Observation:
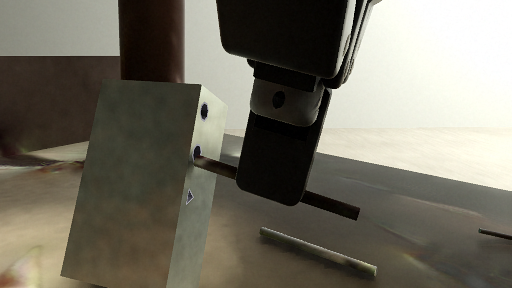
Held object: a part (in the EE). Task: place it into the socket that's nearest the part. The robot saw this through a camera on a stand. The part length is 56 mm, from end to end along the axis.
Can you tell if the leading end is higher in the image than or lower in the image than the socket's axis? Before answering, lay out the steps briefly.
Leading end at (196, 160), socket at (197, 153)
Gap along the axis ≈ 1.4 mm
Pushed straight in, it lands at (193, 160)
Its miss has a component of 7.0 px down in the image
Scale that way ≈ 2.91 px/mm
Offset = 7.0 / 2.91 = 2.4 mm
Answer: Lower
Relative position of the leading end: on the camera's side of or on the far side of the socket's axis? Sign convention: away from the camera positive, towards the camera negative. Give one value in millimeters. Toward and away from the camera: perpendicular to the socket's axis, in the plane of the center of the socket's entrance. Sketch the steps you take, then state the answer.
Leading end at (196, 160), socket at (197, 153)
Gap along the axis ≈ 1.4 mm
Pushed straight in, it lands at (193, 160)
Its miss has a component of 3.1 px towards the camera
Scale that way ≈ 1.28 px/mm
Offset = 3.1 / 1.28 = 2.4 mm
Answer: -2.4
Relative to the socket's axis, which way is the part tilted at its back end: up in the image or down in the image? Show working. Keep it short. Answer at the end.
Leading end at (196, 160)
50 mm back along its center line: (340, 208)
If it were straight, that would be at (346, 178)
The difference has a component of 31.1 px down in the image
At about 3.27 px/mm, that's 31.1 / 3.27 = 9.5 mm
Its back end leans asin(9.5 / 50) = 11° that way, so its leading end points up in the image
Answer: Down
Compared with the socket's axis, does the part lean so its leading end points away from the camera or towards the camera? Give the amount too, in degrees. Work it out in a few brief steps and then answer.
If it were straight, the part would be seen about 64° from end-on
It's seen about 69° from end-on
Its back end leans 69 - 64 = 5° away from the camera, so its leading end points towards the camera
Answer: 5° towards
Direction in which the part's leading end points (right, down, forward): [-0.93, -0.29, 0.24]
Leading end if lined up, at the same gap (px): (200, 154)
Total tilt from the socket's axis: 12°
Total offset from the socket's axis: 3.4 mm
